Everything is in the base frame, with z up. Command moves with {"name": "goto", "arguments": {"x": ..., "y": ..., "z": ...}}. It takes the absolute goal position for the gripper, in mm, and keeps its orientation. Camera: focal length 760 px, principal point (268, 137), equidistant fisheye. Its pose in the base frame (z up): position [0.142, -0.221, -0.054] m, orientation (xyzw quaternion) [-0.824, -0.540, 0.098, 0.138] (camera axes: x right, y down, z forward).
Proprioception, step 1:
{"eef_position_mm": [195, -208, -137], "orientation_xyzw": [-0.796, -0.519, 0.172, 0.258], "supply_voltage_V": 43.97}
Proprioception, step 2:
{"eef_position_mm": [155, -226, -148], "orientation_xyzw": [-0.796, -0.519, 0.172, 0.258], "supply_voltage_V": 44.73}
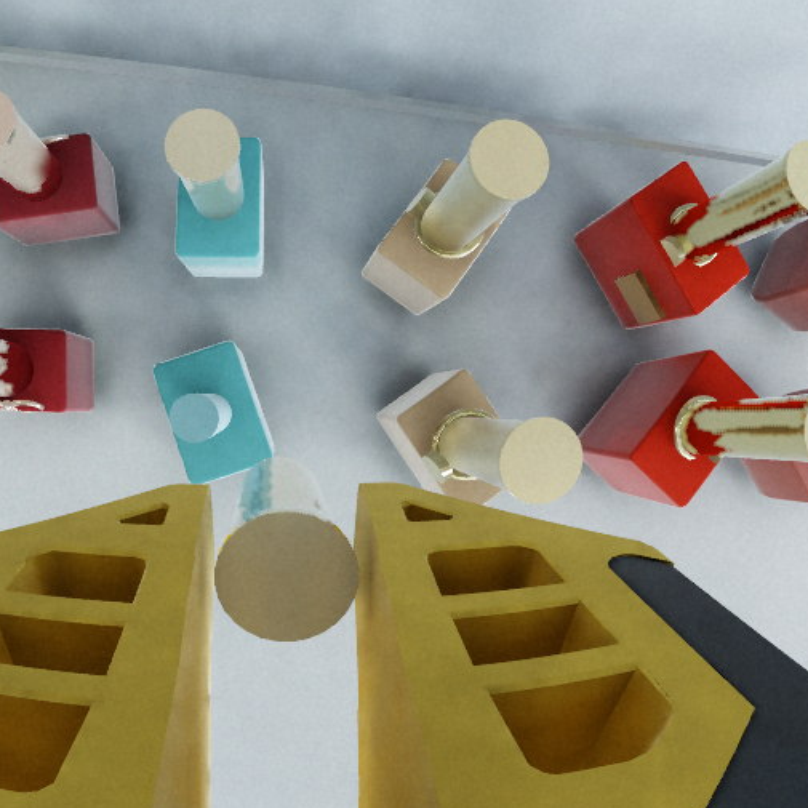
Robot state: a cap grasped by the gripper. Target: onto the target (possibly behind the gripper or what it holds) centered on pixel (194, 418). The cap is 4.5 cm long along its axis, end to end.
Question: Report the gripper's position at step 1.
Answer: [195, -208, -137]

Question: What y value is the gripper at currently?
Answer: -226

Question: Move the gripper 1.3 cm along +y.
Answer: {"name": "goto", "arguments": {"x": 155, "y": -213, "z": -148}}

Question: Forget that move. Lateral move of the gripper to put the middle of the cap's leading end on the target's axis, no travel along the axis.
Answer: {"name": "goto", "arguments": {"x": 138, "y": -236, "z": -148}}
